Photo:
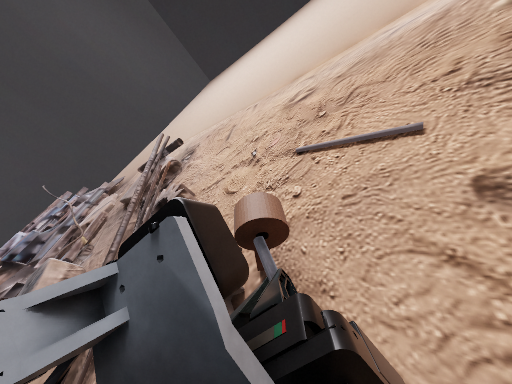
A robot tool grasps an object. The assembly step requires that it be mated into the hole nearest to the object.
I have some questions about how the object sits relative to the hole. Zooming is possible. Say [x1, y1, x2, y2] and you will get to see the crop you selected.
[200, 190, 300, 290]
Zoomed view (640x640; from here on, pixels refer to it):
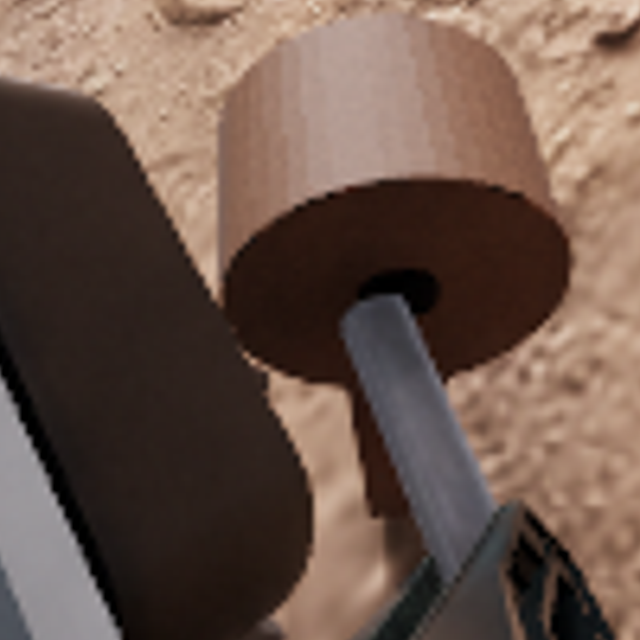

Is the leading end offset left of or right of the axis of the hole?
left

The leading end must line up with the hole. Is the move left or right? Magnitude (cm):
right, 0.49 cm

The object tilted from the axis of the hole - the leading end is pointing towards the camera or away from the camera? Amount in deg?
towards, 3.2°

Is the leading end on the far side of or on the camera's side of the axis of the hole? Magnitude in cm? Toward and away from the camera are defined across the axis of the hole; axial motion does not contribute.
camera's side, 0.43 cm

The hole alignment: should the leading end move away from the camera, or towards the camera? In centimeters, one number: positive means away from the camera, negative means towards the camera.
0.43
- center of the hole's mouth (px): [398, 295]
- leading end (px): [373, 317]
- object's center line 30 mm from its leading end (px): [442, 479]
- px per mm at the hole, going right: 5.6
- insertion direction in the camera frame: [-0.11, -0.65, 0.75]
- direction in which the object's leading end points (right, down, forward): [-0.35, -0.64, 0.69]
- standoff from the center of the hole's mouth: 0.63 cm
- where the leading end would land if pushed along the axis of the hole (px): [369, 286]
